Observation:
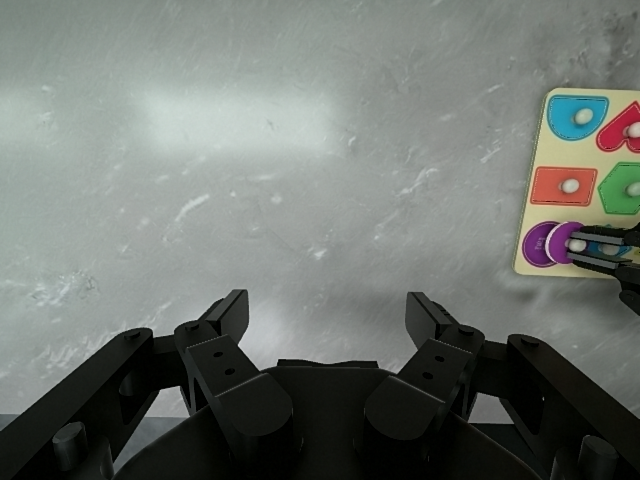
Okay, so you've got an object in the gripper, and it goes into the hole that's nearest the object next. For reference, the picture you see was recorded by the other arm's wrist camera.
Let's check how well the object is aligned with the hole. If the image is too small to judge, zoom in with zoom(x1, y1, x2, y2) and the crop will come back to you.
zoom(500, 200, 610, 310)
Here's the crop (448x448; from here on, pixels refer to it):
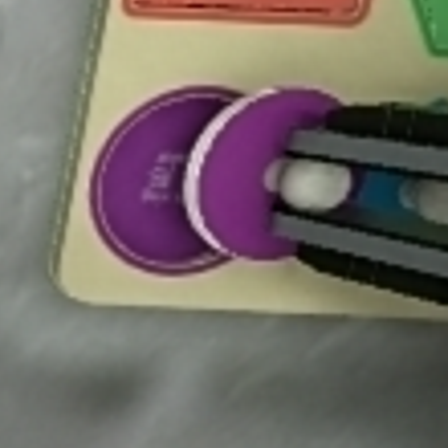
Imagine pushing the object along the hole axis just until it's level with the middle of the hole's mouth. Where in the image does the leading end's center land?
[232, 165]
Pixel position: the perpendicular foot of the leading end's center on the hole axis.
[223, 191]
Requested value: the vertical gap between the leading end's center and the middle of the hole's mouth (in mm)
10.1 mm
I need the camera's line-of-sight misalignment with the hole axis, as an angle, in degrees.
41°
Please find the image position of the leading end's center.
[269, 173]
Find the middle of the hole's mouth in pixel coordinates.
[188, 182]
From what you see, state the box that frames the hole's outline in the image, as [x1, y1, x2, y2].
[101, 98, 278, 265]
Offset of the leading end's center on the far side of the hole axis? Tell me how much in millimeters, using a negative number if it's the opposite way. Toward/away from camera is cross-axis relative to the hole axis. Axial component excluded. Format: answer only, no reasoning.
8.8
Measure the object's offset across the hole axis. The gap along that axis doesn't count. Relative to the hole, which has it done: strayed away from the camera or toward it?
away
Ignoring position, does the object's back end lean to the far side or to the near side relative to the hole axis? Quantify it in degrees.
Far side, 4°
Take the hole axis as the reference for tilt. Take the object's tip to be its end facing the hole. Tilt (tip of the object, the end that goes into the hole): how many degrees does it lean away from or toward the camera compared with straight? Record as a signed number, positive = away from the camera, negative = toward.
-4°
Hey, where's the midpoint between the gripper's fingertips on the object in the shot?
[339, 184]
